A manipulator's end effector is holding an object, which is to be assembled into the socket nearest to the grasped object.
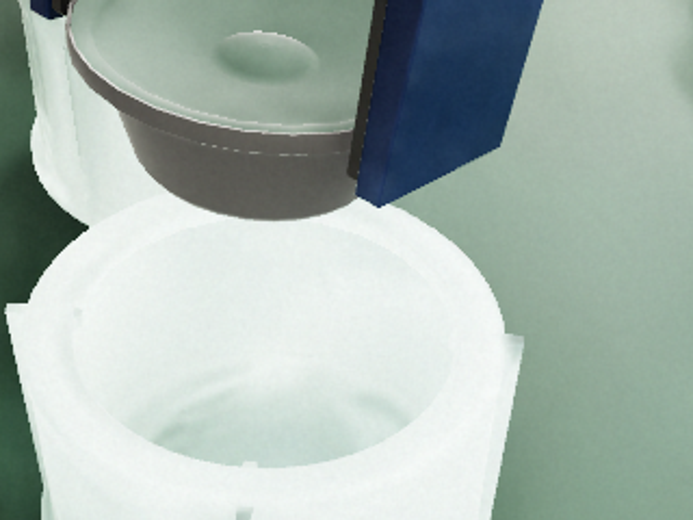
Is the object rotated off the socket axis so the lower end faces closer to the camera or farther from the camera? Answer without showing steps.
closer

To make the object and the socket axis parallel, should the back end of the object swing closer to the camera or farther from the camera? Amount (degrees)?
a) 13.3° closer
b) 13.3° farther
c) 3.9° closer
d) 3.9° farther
c

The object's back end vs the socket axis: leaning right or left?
right

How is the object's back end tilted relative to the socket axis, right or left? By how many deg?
3.9° right

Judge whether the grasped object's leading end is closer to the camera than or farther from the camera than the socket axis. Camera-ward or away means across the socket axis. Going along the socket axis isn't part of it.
farther

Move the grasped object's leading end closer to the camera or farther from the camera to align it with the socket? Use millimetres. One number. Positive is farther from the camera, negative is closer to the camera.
-28.9
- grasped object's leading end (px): (259, 162)
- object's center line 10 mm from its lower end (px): (263, 97)
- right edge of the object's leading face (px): (375, 170)
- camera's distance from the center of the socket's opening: 17.2 cm
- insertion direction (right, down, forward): [-0.07, 0.63, 0.77]
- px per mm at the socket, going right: 7.7
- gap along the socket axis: 4.1 mm
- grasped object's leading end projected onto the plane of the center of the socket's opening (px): (259, 186)
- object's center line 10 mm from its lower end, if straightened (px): (257, 100)
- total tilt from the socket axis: 5.6°
